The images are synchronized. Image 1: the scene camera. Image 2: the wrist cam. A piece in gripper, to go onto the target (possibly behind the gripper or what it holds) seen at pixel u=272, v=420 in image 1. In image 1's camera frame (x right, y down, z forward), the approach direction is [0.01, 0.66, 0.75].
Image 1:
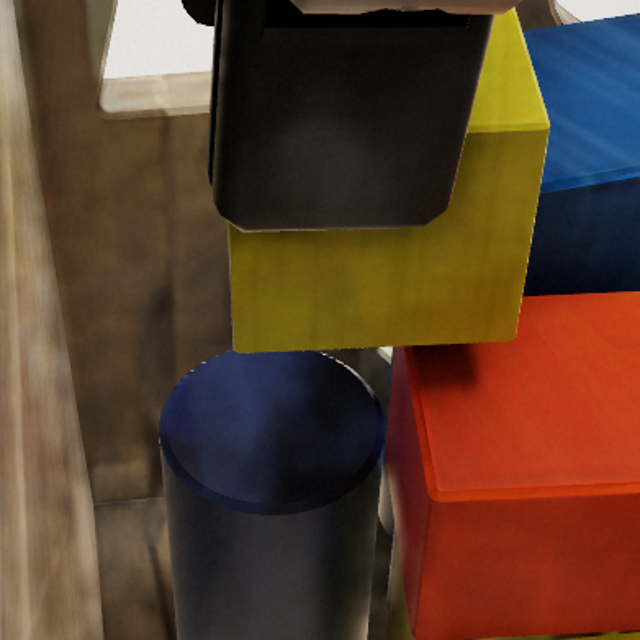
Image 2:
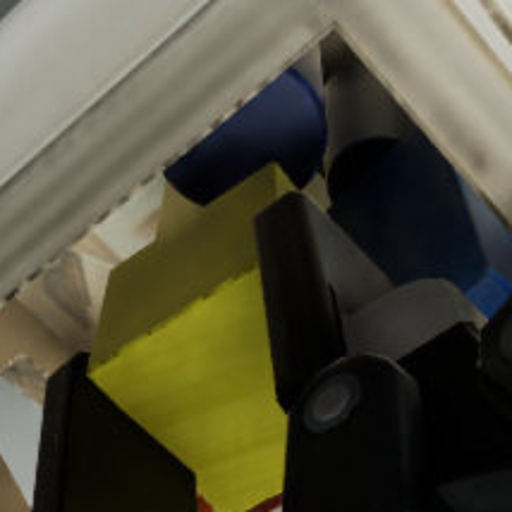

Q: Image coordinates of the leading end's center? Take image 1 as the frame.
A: [362, 257]
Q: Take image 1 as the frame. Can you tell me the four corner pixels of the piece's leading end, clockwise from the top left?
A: [225, 180], [475, 169], [516, 344], [233, 357]
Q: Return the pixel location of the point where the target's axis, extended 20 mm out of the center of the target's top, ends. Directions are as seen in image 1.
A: [272, 308]
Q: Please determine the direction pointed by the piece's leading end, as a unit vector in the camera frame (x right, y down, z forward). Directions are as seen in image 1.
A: [0.03, 0.68, 0.74]
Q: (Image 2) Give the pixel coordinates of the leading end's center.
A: [249, 289]
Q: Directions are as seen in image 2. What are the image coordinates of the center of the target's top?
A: [238, 138]
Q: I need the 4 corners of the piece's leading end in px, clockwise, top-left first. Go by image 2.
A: [107, 270], [274, 158], [391, 308], [228, 405]
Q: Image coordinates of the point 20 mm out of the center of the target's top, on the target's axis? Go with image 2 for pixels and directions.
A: [234, 191]
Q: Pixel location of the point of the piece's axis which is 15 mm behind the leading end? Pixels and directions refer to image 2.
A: [249, 344]
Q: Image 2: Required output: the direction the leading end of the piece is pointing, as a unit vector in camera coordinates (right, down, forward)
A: [0.06, -0.49, 0.87]
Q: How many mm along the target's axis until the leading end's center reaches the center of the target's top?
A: 31.3 mm
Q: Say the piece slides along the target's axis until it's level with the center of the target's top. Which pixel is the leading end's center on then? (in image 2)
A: [252, 194]
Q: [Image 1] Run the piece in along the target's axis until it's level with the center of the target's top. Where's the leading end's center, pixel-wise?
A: [350, 442]
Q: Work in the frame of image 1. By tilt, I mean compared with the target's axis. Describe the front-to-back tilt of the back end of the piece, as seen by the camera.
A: Leaning away from the camera
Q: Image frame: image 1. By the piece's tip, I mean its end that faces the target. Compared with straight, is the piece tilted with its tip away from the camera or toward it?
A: It's tilted with its tip toward the camera.
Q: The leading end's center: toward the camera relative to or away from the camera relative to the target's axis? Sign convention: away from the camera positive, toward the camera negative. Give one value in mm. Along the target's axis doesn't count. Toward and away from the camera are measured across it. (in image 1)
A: -3.2
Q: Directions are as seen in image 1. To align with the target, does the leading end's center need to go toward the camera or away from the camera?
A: away
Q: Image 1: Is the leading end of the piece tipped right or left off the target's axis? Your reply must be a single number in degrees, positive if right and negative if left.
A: 1
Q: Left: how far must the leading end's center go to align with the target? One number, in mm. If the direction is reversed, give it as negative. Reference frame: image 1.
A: 10.0
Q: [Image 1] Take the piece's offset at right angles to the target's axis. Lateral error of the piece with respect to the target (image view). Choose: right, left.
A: Right
